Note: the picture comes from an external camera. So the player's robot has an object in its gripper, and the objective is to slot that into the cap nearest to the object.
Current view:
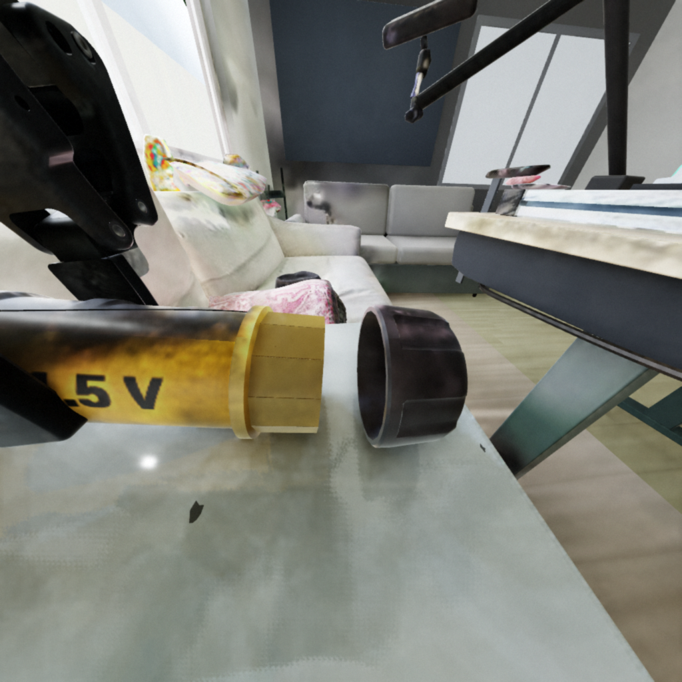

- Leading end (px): (320, 372)
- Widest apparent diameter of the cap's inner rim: 129 px
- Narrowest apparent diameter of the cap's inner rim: 29 px
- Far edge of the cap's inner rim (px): (357, 372)
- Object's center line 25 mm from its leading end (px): (257, 369)
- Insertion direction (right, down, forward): [1.00, 0.01, 0.09]
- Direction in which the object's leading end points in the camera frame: [0.99, 0.07, 0.13]
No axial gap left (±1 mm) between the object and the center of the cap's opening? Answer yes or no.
No
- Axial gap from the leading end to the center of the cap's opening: 18.3 mm
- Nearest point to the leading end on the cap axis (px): (320, 372)
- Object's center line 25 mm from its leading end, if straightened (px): (257, 372)
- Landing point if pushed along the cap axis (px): (364, 372)
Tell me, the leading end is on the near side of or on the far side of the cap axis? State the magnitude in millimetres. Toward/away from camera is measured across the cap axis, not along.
Far side, 6.8 mm
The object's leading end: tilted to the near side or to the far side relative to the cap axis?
Far side
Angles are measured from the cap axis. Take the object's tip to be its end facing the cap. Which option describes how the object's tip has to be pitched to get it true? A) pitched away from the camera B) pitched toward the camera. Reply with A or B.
B
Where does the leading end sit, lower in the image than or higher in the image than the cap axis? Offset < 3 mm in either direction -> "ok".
ok
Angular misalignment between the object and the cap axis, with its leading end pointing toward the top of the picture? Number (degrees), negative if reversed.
-3
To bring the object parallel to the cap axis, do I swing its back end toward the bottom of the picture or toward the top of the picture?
Down
